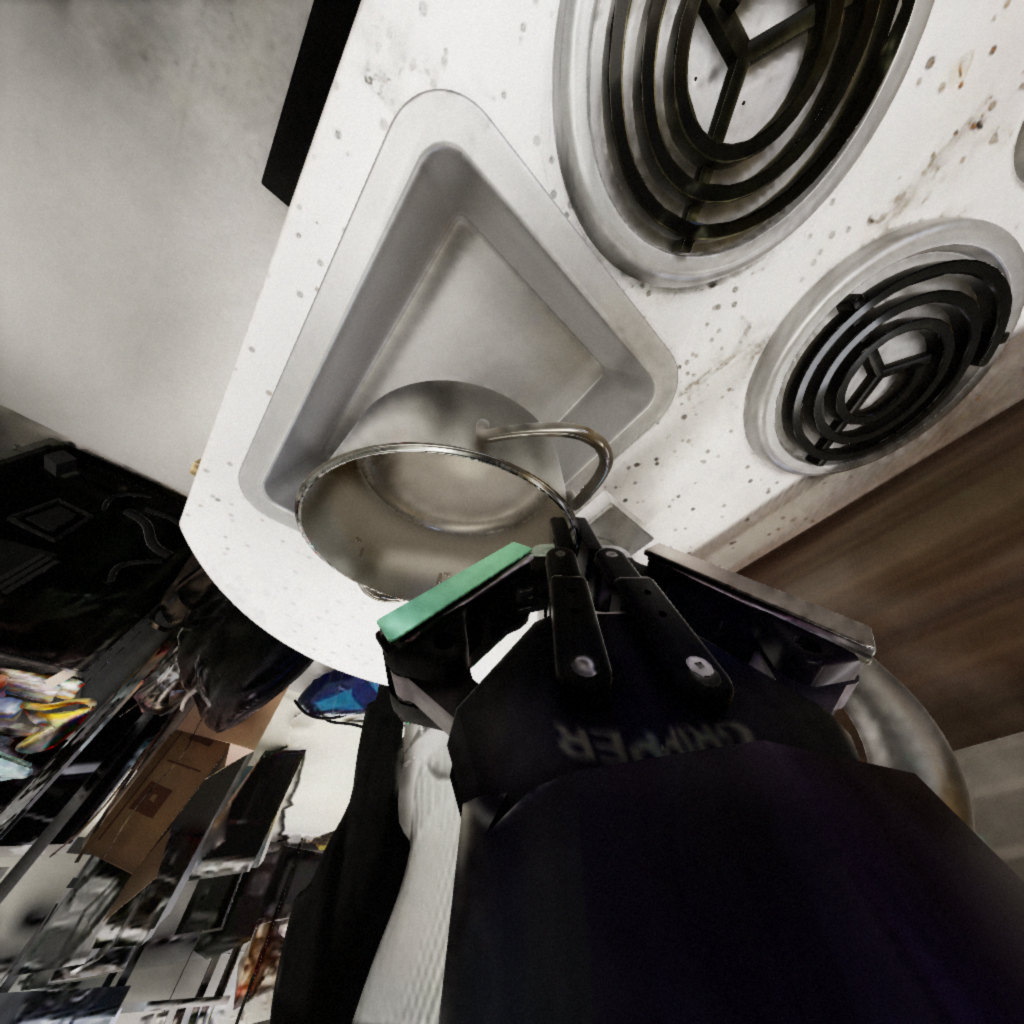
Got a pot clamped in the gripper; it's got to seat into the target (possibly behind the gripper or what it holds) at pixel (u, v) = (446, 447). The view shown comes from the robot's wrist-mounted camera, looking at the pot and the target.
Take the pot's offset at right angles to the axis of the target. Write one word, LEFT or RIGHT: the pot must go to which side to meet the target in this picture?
LEFT
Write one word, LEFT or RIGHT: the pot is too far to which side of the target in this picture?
RIGHT
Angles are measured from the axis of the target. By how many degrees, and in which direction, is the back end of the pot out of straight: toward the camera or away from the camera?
16°, away from the camera
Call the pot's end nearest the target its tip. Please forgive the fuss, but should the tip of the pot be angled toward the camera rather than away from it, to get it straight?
No
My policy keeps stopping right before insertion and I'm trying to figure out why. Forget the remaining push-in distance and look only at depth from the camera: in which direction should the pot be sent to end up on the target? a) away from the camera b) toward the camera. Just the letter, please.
b
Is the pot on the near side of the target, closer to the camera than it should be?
No
